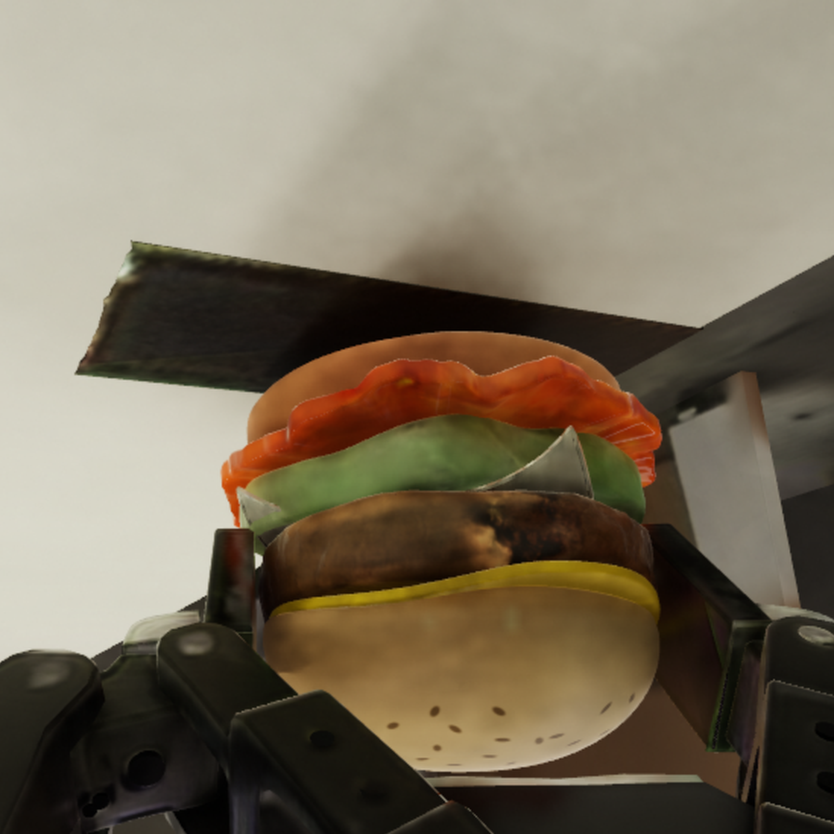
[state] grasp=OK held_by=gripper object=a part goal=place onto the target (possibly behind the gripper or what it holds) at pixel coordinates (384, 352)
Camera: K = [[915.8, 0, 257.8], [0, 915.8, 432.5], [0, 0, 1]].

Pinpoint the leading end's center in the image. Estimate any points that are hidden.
(423, 415)

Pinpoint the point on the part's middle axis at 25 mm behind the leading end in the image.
(436, 540)

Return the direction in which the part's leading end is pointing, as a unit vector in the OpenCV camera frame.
[-0.03, -0.92, 0.40]

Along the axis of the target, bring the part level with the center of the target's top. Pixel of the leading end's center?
(415, 347)

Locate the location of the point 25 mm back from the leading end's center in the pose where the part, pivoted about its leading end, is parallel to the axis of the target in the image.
(438, 542)

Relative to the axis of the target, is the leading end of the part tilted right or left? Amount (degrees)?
0.7° right

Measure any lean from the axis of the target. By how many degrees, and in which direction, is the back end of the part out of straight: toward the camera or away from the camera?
3.0°, toward the camera

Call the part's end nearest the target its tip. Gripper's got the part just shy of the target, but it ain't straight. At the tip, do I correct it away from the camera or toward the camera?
Toward
